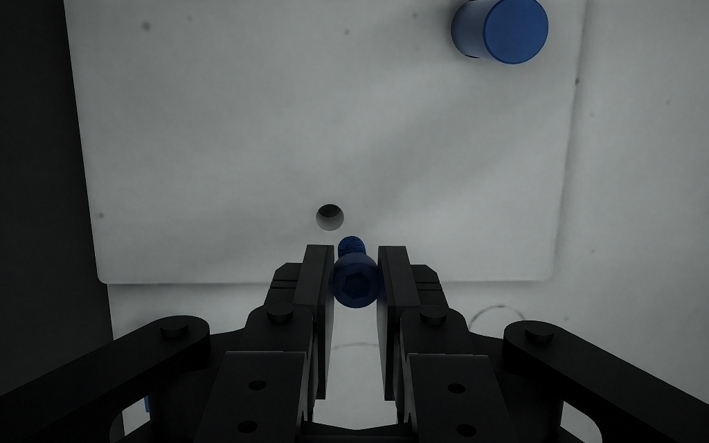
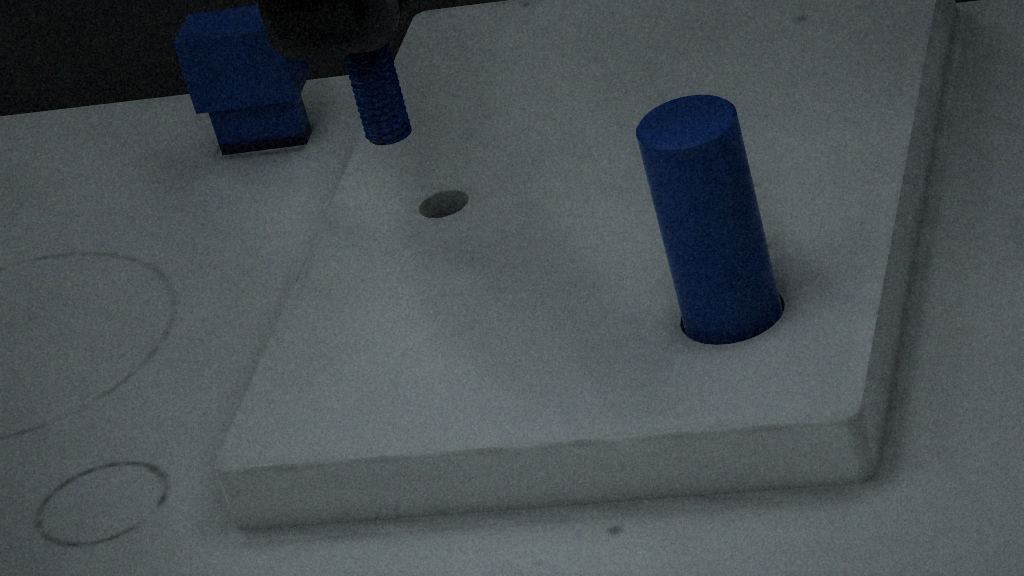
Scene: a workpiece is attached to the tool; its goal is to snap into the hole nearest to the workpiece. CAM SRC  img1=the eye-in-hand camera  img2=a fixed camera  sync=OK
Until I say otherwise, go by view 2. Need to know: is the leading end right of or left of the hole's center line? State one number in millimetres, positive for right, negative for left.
-5.7
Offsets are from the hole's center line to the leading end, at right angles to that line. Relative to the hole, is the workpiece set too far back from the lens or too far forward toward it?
Too far forward toward the lens, 4.3 mm.
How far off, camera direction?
4.3 mm too close to the camera.
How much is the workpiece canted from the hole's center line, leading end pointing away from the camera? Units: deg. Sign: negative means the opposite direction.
0
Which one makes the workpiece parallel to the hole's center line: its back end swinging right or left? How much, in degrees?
left, 1°
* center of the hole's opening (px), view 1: [329, 217]
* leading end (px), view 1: [351, 248]
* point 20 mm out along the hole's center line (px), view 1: [331, 238]
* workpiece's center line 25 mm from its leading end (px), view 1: [355, 282]
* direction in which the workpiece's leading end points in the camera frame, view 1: [-0.05, -0.30, 0.95]
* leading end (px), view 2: [389, 134]
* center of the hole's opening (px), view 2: [443, 203]
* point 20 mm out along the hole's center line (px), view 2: [415, 106]
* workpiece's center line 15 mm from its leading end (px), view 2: [367, 58]
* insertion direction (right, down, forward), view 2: [0.24, 0.83, 0.51]
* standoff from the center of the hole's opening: 18.5 mm
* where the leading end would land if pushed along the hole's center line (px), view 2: [416, 223]
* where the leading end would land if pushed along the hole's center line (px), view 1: [348, 228]
